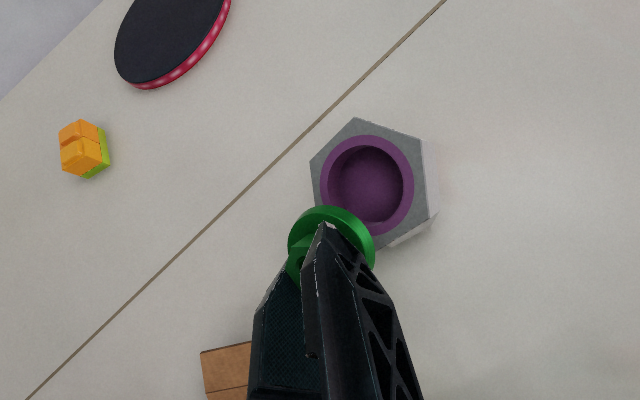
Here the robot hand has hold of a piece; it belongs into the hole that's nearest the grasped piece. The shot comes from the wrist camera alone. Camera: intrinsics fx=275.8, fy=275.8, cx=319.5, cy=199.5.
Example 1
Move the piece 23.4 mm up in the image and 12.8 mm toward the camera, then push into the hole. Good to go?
Not yet. Swing the piece's back end 8.3° up in the image and 3.6° away from the camera, pivoting on its leading end. Then make that move, and guide it straight in.
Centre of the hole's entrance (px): [362, 186]
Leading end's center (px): [330, 248]
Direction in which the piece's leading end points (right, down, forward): [0.43, -0.23, 0.87]
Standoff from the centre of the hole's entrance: 28.7 mm
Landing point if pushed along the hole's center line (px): [357, 234]
